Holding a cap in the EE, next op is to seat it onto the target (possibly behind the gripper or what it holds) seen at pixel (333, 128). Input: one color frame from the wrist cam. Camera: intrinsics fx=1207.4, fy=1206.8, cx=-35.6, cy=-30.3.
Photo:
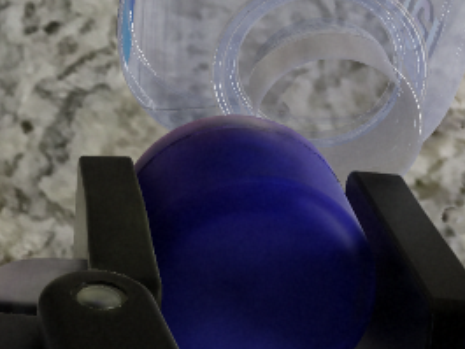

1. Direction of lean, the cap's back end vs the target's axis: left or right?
Right
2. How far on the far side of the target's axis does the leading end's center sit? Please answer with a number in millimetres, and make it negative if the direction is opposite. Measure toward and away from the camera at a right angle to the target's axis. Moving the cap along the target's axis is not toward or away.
+5
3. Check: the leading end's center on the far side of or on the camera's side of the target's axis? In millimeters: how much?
5 mm to the far side
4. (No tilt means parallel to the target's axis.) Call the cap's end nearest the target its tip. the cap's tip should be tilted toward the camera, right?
yes
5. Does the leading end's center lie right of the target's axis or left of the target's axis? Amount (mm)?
16 mm left
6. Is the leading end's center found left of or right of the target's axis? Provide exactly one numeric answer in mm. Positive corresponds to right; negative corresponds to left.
-16
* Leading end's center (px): x=229, y=217
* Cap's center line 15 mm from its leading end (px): x=247, y=272
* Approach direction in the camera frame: [0.15, -0.32, 0.93]
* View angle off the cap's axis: 28.0°
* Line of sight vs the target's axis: 27.2°
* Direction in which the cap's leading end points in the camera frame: [0.06, -0.26, 0.96]
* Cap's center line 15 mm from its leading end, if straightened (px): x=235, y=278
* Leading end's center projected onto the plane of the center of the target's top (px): x=224, y=174
